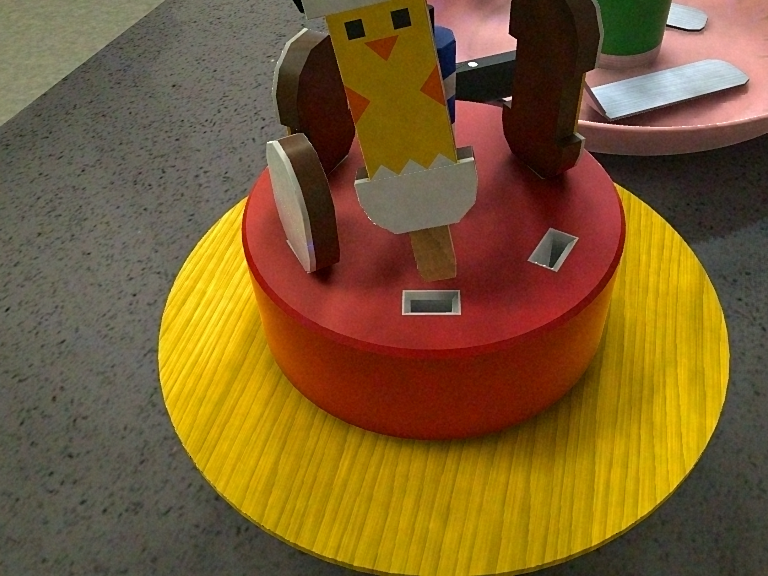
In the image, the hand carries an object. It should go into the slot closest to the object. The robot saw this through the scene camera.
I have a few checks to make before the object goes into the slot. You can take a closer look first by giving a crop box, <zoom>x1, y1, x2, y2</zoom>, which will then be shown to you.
<zoom>360, 180, 550, 370</zoom>
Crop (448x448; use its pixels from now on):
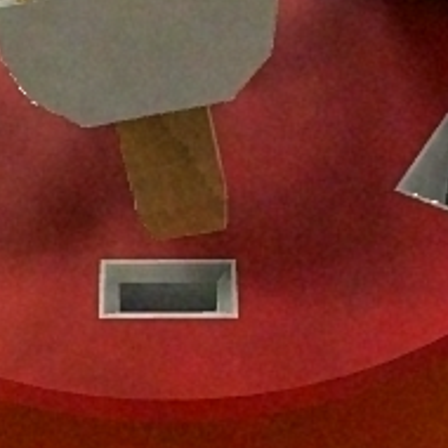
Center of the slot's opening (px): (168,288)
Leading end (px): (189,232)
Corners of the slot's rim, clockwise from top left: (110,267), (225,267), (227,309), (109,310)
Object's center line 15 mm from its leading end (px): (159,104)
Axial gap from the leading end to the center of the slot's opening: 6.6 mm
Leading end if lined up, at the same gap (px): (168,244)
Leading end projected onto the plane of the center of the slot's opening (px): (189,276)
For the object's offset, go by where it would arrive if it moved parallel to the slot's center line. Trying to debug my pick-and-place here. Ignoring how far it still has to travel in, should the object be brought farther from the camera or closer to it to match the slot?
Closer
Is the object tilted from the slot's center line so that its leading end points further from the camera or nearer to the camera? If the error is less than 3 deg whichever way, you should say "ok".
Nearer
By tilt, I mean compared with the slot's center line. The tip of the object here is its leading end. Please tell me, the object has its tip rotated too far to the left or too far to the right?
Too far to the right.
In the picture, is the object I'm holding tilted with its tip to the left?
No
